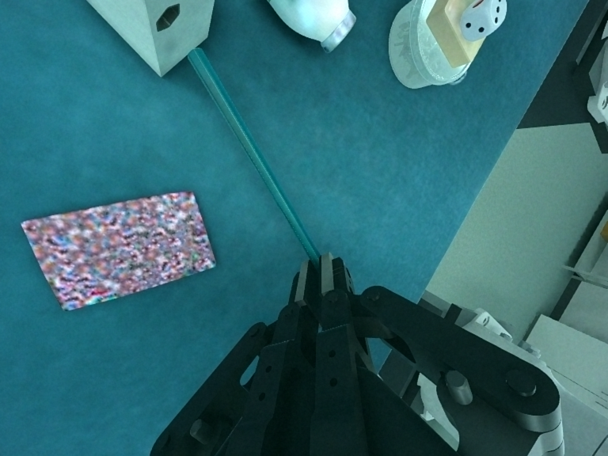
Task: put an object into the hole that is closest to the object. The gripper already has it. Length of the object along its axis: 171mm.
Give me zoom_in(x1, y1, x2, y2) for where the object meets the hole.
zoom_in(120, 0, 290, 170)
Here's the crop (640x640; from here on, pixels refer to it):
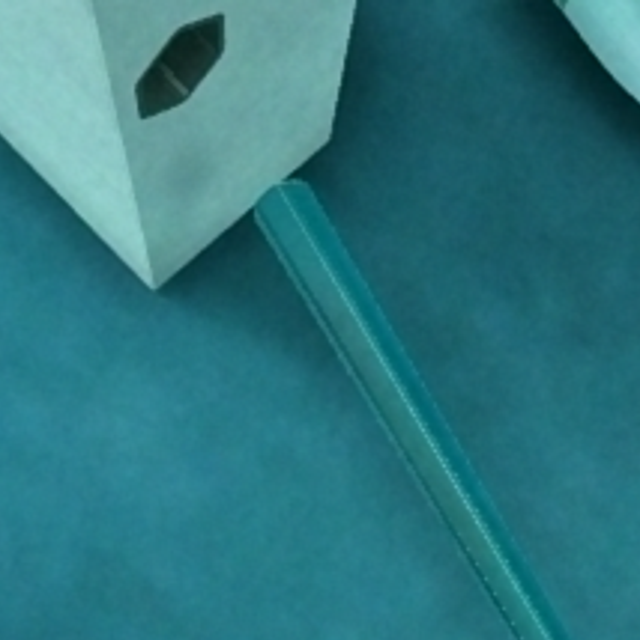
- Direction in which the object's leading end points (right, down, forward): [-0.46, -0.80, -0.38]
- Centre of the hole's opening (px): (181, 67)
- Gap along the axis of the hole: 9.9 mm
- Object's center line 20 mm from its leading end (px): (383, 373)
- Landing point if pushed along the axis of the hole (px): (200, 105)
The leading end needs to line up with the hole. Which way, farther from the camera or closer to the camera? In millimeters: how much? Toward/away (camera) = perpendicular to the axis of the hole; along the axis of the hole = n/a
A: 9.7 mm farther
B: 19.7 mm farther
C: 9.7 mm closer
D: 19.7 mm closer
C
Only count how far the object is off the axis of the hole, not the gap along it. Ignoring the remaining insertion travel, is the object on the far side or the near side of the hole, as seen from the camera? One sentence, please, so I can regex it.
It is on the far side.
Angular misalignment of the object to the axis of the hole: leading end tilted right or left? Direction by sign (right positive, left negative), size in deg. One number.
12
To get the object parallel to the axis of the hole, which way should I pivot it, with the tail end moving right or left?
Right
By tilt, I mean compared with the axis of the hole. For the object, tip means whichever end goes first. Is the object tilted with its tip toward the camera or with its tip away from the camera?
It's tilted 7° with its tip away from the camera.
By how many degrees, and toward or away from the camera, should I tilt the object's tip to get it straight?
7 degrees, toward the camera.
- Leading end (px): (277, 196)
